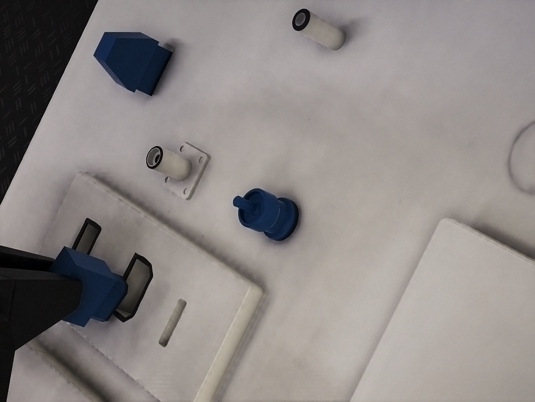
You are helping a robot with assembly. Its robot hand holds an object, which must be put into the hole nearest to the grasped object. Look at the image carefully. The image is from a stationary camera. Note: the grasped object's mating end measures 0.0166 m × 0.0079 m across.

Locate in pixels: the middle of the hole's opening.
(132,288)
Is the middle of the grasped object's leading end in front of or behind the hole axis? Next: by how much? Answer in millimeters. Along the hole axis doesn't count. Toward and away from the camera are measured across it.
5 mm behind
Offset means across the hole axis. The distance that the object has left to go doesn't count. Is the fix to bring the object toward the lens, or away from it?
Toward the lens, 5 mm.
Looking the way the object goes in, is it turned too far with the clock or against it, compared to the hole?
With it
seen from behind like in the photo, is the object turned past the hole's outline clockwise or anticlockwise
clockwise
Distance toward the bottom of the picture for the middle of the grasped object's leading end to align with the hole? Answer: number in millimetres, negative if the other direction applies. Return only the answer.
-6
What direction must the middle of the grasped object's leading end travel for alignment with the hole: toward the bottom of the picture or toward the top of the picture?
up
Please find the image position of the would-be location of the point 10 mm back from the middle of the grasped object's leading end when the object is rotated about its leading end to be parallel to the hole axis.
(91,293)
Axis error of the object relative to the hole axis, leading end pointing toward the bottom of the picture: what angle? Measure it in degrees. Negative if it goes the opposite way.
1
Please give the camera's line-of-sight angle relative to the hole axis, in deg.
52
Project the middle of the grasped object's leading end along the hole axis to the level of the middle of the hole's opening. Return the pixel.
(117,302)
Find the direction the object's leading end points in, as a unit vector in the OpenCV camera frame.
[0.69, 0.31, 0.65]
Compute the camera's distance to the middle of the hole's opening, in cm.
52.7 cm
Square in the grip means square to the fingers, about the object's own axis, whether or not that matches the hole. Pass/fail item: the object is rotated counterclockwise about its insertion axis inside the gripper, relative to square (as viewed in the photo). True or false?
False
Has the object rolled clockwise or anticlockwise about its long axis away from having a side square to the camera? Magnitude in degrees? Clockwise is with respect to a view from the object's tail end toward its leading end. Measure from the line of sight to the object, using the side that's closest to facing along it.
25 degrees clockwise
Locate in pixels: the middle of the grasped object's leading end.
(113,300)
